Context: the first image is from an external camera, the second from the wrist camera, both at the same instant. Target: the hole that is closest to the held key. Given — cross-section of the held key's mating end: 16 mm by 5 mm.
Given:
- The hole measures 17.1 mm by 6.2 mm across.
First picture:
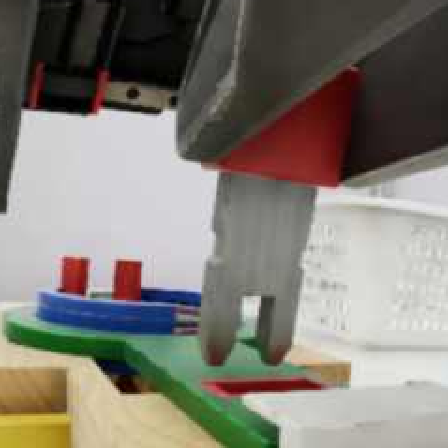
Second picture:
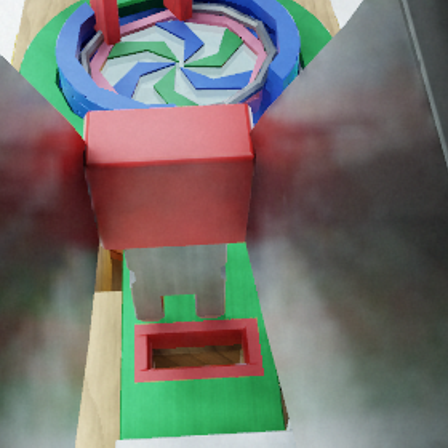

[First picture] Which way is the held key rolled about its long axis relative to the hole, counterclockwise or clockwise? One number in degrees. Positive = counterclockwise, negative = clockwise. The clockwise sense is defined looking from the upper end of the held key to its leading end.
0
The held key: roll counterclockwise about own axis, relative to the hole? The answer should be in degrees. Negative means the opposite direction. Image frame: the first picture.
0
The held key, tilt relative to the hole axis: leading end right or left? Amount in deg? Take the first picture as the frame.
3° left
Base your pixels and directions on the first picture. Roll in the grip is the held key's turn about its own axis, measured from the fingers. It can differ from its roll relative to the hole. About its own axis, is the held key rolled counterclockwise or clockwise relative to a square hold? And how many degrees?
0°
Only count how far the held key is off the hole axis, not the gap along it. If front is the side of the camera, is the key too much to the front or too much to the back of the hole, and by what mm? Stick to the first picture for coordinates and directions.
Too much to the back, 4.1 mm.
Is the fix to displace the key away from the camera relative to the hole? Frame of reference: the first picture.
No
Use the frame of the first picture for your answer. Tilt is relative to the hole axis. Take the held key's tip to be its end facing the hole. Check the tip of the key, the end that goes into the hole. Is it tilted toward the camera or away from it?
Away from it
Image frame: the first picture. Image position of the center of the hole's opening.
(271, 386)
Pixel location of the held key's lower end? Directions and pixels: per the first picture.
(242, 364)
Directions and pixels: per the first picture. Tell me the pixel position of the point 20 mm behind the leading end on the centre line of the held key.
(258, 247)
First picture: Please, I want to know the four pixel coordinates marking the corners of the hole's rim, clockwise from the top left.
(214, 383), (306, 379), (326, 388), (231, 393)
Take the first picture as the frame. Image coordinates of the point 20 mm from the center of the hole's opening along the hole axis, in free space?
(281, 264)
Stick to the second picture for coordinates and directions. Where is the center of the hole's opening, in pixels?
(197, 349)
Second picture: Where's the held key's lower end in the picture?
(180, 314)
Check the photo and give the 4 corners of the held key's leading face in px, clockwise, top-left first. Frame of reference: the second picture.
(141, 308), (218, 304), (219, 320), (141, 325)
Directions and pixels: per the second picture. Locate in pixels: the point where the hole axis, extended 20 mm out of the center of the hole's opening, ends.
(194, 285)
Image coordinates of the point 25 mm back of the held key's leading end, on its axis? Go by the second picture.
(175, 243)
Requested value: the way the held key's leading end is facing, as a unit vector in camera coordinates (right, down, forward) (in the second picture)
[0.02, 0.58, 0.81]
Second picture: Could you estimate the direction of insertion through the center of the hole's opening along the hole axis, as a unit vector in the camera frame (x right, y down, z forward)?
[0.03, 0.68, 0.74]
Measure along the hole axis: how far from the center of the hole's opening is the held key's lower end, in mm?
2.5 mm
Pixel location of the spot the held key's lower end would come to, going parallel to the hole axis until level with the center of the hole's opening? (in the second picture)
(180, 322)
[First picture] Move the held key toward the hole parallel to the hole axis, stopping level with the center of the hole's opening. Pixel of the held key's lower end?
(241, 378)
